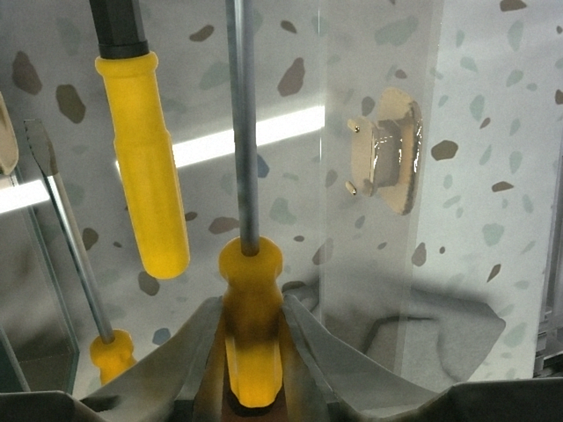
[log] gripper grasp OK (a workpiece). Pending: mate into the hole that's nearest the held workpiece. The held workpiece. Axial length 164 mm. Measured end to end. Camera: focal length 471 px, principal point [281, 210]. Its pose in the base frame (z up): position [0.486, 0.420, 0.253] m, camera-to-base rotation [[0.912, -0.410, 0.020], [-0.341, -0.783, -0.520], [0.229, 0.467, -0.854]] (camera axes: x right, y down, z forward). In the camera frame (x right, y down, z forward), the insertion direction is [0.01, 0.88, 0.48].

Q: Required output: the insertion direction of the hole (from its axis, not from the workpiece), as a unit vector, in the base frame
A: [-0.34, -0.94, 0.00]

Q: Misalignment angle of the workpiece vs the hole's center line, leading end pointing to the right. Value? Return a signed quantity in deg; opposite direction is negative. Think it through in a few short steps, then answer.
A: Leading end at [256, 386]
50 mm back along its center line: [252, 295]
If it were straight, that would be at [250, 272]
The difference has a component of 0.5 px to the right
At about 3.39 px/mm, that's 0.5 / 3.39 = 0.1 mm
Its rear end leans asin(0.1 / 50) = 0° that way
So: 0

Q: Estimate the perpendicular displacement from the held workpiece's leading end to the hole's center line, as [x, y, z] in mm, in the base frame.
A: [-1.7, 0.6, -0.1]

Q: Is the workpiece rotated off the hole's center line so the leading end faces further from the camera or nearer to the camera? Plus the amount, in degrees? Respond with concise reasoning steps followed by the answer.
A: If it were straight, the workpiece would be seen about 41° from end-on
It's seen about 30° from end-on
Its rear end leans 41 - 30 = 11° nearer to the camera, so its leading end points further from the camera
So: 11° further

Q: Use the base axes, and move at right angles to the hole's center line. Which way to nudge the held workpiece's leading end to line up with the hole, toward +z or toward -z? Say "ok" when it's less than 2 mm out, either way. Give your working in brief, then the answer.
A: Move to the right ≈ -1.8 mm, along [0.93, -0.34, 0.13]
Move further from the camera ≈ -0.2 mm, along [0.13, -0.05, -0.99]
z: -1.8 × 0.13 + -0.2 × -0.99 = 0.0 mm
So: ok

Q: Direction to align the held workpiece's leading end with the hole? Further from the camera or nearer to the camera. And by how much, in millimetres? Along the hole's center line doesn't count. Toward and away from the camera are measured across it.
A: 0.2 mm nearer
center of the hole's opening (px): [252, 395]
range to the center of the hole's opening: 18.2 cm
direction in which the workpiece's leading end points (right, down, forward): [-0.01, 0.77, 0.64]
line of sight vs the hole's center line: 40°
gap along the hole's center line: 4.1 mm
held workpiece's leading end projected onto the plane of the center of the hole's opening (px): [257, 394]
